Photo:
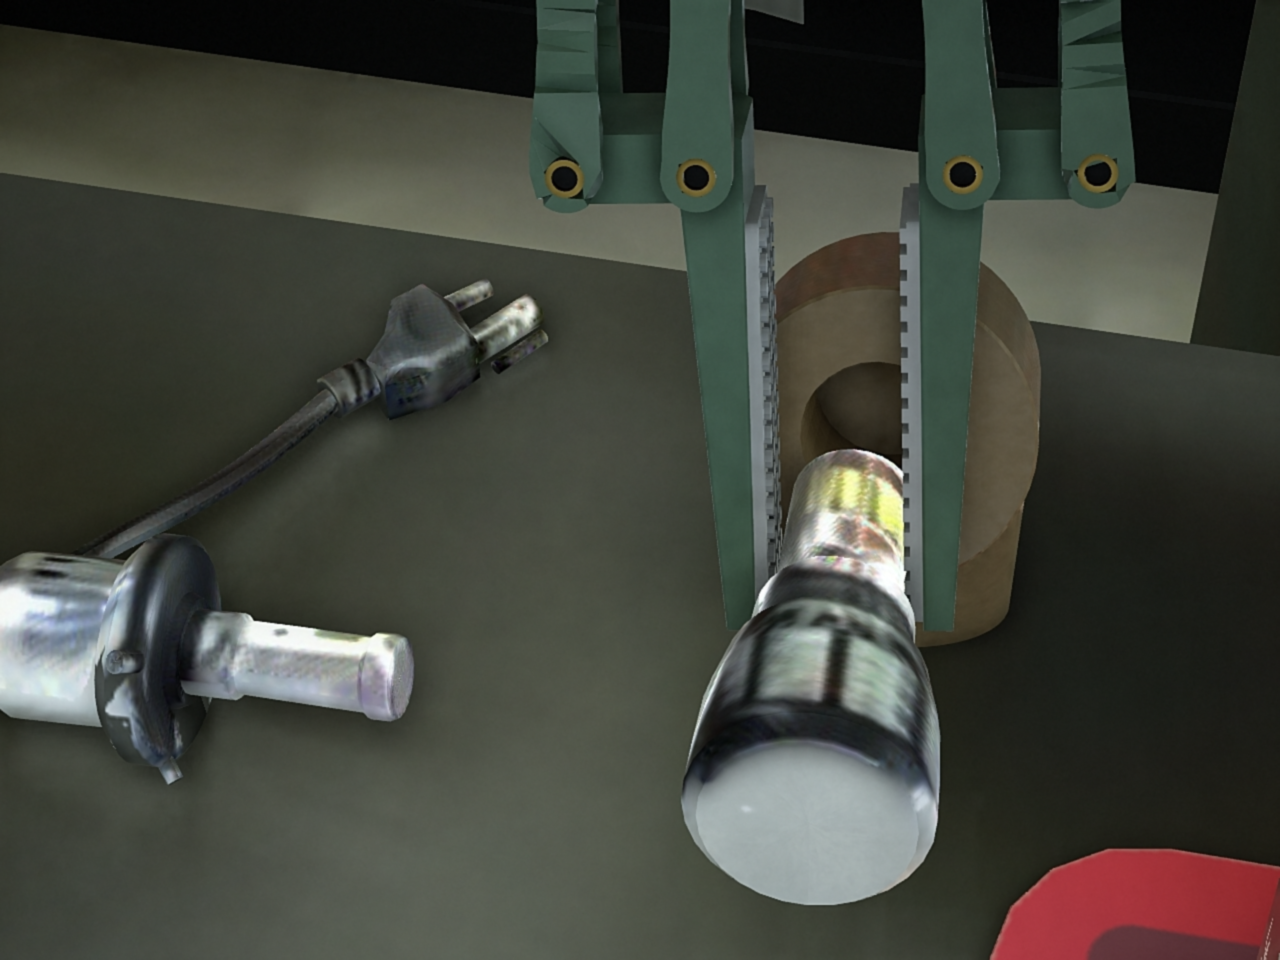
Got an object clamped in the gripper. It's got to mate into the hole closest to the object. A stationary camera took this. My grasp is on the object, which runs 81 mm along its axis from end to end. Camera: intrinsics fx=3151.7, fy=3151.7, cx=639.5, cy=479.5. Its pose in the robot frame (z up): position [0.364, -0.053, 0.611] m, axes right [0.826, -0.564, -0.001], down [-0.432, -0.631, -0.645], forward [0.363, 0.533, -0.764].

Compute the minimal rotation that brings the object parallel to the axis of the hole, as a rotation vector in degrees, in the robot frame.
[-12, 11, 0]
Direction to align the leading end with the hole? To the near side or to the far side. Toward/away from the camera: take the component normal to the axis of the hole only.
near side
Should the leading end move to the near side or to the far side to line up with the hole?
near side
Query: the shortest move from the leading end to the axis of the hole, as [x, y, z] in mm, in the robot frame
[4.9, 1.0, 6.7]
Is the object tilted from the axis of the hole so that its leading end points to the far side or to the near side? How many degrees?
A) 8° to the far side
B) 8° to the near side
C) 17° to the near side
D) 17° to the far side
C
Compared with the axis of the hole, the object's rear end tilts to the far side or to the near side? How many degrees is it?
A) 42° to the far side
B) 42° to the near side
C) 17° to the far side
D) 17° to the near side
C
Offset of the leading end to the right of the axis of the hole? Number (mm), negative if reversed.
-2.3
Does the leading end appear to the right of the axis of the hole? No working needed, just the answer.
no
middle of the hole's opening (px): (879, 439)
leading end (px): (853, 500)
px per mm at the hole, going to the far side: 5.7
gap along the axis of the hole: 9.7 mm
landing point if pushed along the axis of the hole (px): (857, 481)
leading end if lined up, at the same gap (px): (875, 457)
